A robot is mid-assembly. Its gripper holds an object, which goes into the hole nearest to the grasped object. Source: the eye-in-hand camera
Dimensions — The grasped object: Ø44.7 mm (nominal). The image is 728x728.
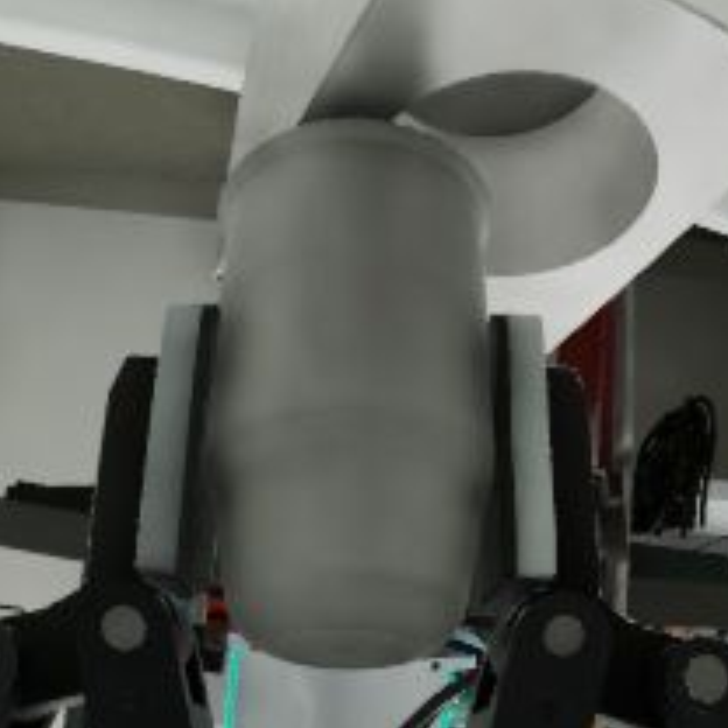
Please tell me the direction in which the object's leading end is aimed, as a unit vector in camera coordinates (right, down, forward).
[0.03, -0.80, 0.60]

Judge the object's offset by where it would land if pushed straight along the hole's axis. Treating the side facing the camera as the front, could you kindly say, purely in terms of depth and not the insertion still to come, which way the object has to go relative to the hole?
Toward the front

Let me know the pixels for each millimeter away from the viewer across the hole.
4.2

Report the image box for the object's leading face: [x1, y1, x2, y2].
[222, 112, 488, 297]

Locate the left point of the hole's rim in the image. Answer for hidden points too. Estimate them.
[366, 192]

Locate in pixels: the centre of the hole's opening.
[513, 185]

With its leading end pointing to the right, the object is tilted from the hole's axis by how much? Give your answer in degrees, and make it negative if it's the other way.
-0.4

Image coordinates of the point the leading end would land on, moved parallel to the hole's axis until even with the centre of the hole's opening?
[355, 204]

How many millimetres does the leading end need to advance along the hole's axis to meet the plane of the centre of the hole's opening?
2.2 mm

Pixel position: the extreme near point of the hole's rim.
[517, 70]

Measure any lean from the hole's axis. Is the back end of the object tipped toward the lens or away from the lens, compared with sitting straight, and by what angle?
Toward the lens, 1.7°

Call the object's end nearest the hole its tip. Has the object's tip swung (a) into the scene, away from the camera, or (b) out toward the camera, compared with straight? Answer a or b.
a

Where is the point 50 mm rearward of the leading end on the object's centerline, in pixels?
[348, 489]

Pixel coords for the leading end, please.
[355, 214]
